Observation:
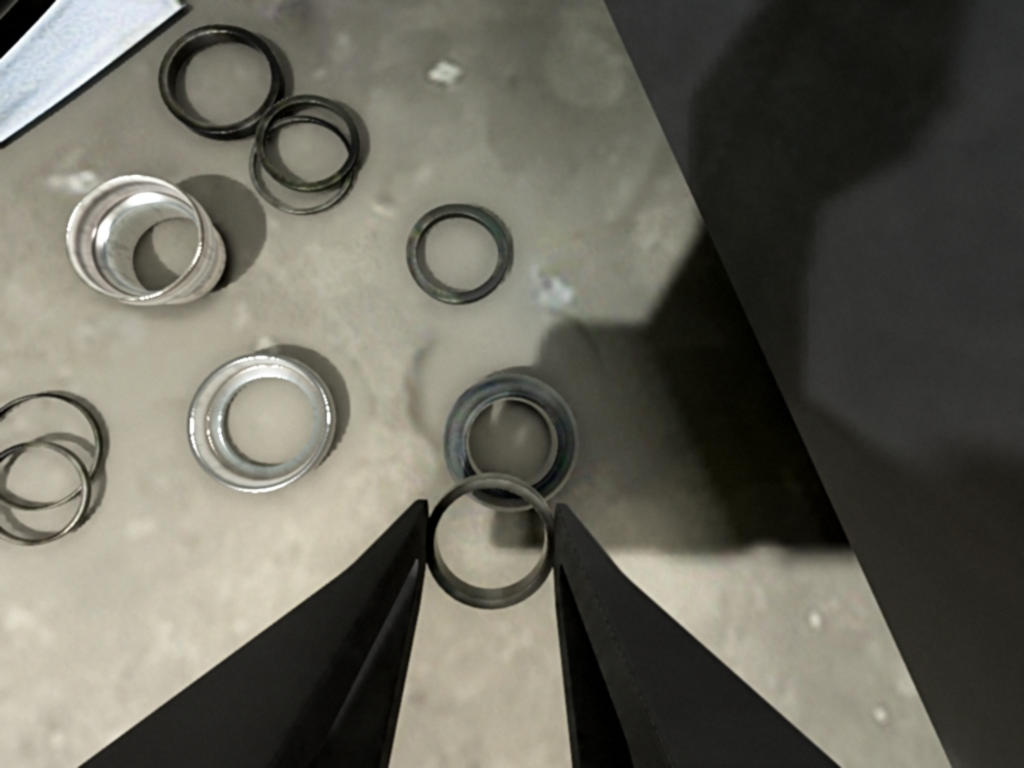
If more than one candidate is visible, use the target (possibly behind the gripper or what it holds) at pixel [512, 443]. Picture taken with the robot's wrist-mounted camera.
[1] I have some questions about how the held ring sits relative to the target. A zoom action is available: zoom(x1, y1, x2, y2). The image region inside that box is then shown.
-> zoom(310, 340, 720, 750)
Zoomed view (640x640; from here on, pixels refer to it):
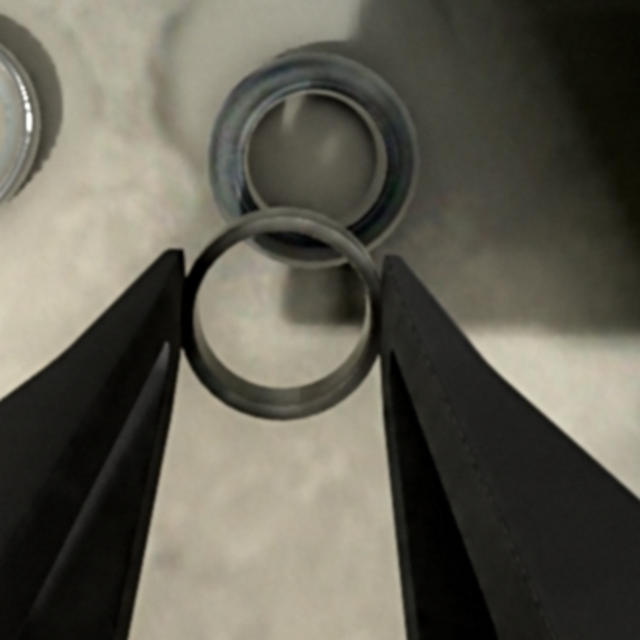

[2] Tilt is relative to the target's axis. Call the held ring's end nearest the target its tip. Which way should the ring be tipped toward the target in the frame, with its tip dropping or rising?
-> dropping

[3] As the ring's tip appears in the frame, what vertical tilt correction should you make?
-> Tip tilted down

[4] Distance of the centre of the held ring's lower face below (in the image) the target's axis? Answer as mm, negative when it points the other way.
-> 24.0

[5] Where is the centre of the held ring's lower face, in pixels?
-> (283, 304)

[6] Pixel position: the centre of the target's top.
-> (315, 161)

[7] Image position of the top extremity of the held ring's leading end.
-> (283, 206)

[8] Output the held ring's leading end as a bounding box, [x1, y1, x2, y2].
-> [184, 207, 381, 401]

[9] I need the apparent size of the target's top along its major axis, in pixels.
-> 178 px

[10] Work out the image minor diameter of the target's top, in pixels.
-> 174 px

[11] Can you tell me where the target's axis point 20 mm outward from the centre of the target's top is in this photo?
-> (322, 168)

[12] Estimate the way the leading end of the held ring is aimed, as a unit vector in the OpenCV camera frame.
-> [-0.02, -0.03, 1.00]

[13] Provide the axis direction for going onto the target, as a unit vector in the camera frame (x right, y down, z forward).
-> [-0.05, 0.08, 0.99]

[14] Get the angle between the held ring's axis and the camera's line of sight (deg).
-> 23°

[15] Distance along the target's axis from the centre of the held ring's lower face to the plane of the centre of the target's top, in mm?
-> Can't tell exactly when looking along the axis: about 5 to 19 mm. A look from the side would settle it.

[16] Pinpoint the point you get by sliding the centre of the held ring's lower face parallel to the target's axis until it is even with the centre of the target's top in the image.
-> (282, 280)
